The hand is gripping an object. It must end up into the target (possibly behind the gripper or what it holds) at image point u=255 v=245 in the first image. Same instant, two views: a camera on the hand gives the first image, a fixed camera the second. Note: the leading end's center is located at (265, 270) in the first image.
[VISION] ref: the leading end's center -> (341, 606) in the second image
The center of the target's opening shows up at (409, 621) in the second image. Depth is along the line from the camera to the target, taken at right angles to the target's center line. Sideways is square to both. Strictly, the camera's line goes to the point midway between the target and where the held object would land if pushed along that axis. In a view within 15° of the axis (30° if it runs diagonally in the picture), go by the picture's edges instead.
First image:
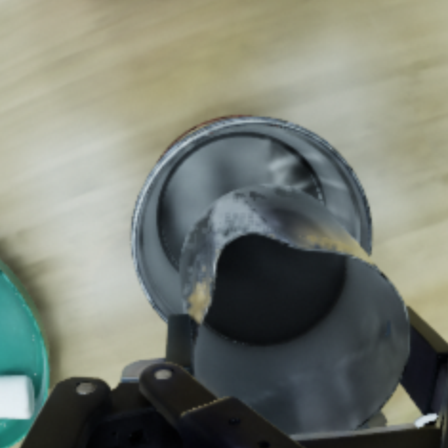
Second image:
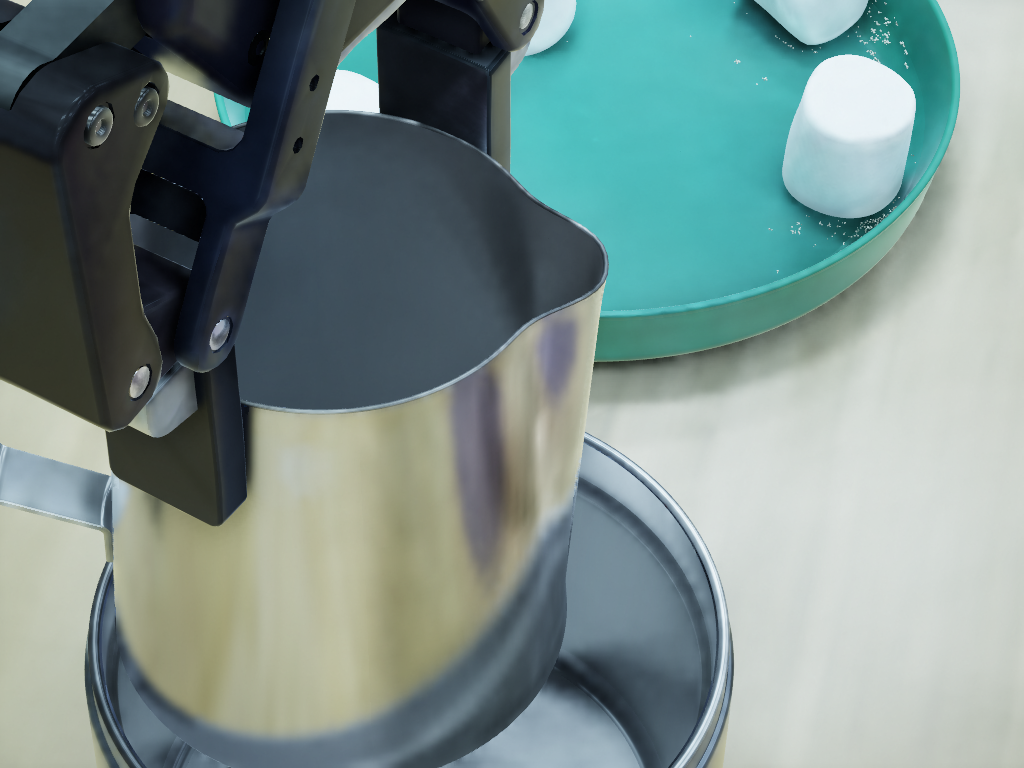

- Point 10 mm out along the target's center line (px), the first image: (258, 251)
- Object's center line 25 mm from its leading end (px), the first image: (274, 289)
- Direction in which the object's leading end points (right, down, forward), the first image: [0.00, -0.30, 0.95]
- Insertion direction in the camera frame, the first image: [0.00, -0.30, 0.95]
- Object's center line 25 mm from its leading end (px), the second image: (337, 512)
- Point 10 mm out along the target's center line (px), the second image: (409, 584)
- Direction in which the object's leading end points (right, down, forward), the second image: [-0.02, 0.70, 0.72]
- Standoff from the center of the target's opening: 1.6 mm
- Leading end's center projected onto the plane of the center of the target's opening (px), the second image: (341, 612)
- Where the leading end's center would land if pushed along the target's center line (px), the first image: (265, 268)
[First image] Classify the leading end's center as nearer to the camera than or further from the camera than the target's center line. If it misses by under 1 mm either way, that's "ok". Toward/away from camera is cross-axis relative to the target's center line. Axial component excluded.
Further
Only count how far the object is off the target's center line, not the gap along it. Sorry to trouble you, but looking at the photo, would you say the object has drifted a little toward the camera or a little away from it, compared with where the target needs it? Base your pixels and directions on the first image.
away
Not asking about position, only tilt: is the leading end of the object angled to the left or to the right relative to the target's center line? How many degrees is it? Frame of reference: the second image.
0 degrees
